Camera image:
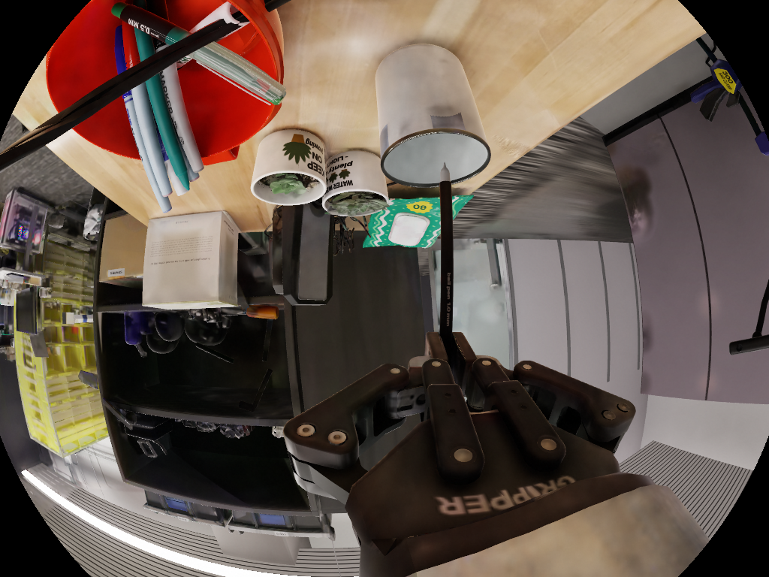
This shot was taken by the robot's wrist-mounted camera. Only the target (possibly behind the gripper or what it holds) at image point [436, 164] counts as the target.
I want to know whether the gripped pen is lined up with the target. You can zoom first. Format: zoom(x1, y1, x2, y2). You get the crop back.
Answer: zoom(370, 50, 580, 260)
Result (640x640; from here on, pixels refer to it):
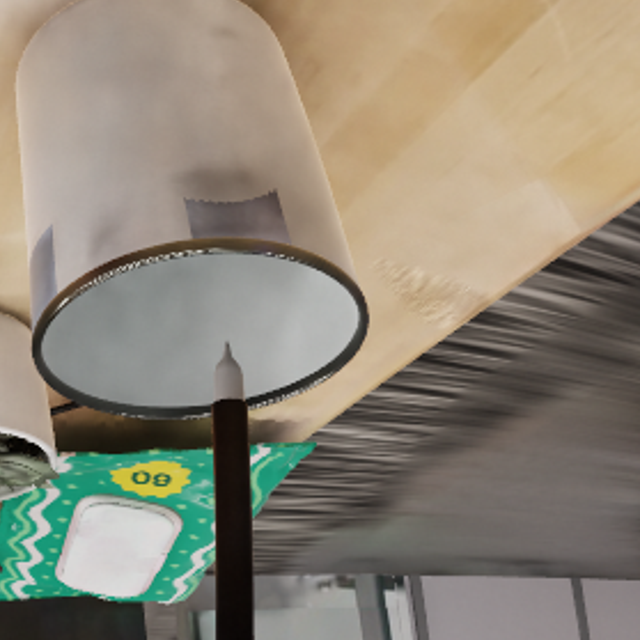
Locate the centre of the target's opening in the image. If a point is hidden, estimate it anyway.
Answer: (203, 347)
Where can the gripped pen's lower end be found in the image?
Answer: (226, 341)
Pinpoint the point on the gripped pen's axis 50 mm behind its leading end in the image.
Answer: (234, 572)
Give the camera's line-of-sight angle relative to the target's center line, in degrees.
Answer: 60 degrees
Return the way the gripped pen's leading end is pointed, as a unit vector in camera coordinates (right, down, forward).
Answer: [0.02, -1.00, 0.05]
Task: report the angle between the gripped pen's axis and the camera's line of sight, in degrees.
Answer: 61 degrees
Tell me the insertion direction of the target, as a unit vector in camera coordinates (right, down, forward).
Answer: [-0.07, -0.99, 0.11]
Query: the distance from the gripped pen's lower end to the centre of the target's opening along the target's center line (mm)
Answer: 3.6 mm
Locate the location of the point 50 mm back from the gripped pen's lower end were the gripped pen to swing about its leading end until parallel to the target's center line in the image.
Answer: (262, 568)
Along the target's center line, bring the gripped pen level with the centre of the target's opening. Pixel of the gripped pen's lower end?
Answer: (224, 327)
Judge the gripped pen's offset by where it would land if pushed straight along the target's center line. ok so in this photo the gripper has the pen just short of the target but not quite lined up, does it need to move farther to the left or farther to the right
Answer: farther to the left
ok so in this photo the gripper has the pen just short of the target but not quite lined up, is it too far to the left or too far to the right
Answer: too far to the right
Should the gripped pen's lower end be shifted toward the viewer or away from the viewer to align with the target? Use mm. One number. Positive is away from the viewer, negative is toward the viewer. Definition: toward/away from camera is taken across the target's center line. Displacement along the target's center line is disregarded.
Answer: +7.5
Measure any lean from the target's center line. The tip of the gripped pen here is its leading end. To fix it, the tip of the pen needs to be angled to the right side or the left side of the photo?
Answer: It needs to be angled to the left side.
